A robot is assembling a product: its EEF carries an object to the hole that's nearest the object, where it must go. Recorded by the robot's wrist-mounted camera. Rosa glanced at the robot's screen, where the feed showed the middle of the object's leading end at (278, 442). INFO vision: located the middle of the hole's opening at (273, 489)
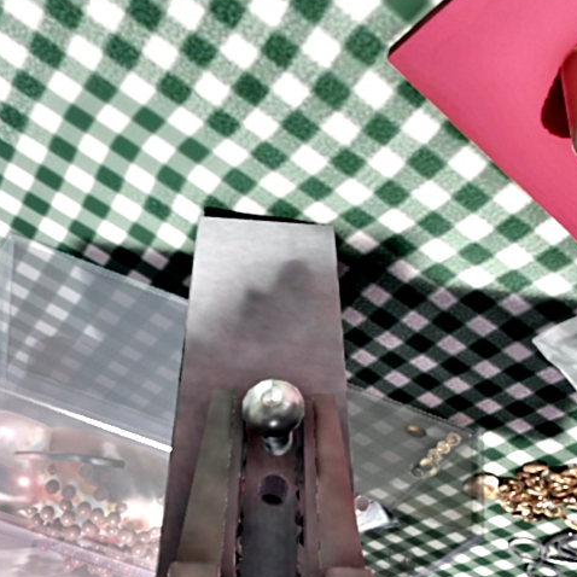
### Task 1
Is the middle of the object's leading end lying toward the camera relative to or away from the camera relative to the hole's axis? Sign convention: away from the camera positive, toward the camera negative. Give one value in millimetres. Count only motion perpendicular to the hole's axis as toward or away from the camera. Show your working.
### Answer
Leading end at (278, 442), hole at (273, 489)
Gap along the axis ≈ 14.8 mm
Pushed straight in, it lands at (271, 475)
Its miss has a component of 13.5 px away from the camera
Scale that way ≈ 4.32 px/mm
Offset = 13.5 / 4.32 = 3.1 mm
=> 3.1
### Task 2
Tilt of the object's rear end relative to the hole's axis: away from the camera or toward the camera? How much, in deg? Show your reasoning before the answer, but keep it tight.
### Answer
Leading end at (278, 442)
10 mm back along its center line: (274, 414)
If it were straight, that would be at (282, 416)
The difference has a component of 0.4 px away from the camera
At about 4.5 px/mm, that's 0.4 / 4.5 = 0.1 mm
Its rear end leans asin(0.1 / 10) = 1° that way, so its leading end points toward the camera
=> away, 1°
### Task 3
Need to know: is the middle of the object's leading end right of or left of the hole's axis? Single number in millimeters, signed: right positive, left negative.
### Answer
-1.0
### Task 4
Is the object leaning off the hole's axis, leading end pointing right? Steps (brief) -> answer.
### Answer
Leading end at (278, 442)
10 mm back along its center line: (274, 414)
If it were straight, that would be at (282, 416)
The difference has a component of 8.9 px left
At about 5.14 px/mm, that's 8.9 / 5.14 = 1.7 mm
Its rear end leans asin(1.7 / 10) = 10° that way, so its leading end points right
=> yes
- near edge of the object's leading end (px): (275, 455)
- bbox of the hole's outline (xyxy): [257, 474, 288, 505]
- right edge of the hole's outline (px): (288, 492)
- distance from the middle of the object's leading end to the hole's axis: 3.3 mm
